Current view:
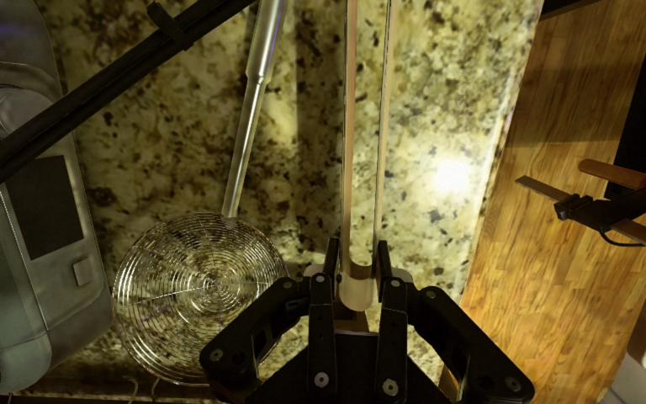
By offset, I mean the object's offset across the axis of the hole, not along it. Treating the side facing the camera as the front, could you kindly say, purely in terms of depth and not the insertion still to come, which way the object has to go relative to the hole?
Toward the back
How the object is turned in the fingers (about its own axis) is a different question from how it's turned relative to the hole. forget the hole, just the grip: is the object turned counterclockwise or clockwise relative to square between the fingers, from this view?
clockwise
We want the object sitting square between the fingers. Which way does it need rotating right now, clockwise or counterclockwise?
It needs rotating counterclockwise, by 12°.
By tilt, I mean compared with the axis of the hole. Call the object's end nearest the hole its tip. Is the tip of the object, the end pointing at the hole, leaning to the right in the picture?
Yes
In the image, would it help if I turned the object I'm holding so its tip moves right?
No
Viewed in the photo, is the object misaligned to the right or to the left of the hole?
Right
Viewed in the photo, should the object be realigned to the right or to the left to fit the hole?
Left
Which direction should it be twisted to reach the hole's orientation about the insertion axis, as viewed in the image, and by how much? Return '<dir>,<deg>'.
counterclockwise,20
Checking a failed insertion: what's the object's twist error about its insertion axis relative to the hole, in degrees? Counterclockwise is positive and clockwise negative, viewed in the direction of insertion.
-20°
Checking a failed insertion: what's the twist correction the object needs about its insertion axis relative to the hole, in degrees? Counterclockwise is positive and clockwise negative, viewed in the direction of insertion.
20°
